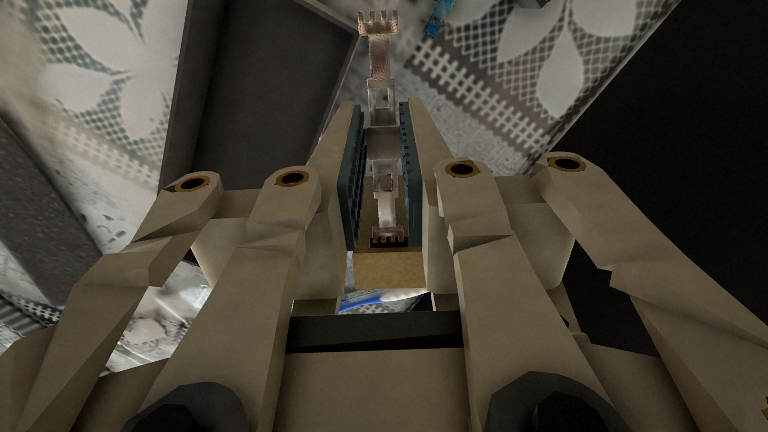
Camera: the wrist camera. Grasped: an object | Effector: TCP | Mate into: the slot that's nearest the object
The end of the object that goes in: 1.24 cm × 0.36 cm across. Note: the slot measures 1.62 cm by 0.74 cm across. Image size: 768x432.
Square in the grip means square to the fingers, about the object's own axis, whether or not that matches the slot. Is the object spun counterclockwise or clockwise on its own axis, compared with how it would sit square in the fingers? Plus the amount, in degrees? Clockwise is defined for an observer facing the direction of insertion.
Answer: counterclockwise, 1°
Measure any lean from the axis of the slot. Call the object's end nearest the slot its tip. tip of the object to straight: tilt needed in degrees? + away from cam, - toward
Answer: +6°
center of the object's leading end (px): [388, 240]
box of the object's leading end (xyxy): [373, 238, 403, 243]
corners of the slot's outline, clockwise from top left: [369, 237], [407, 236], [408, 247], [368, 248]
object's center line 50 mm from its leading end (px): [382, 116]
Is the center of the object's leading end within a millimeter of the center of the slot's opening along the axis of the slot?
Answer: yes
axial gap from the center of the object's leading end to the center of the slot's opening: 1 mm
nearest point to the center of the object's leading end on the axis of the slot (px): [388, 240]
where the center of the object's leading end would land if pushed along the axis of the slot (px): [388, 242]
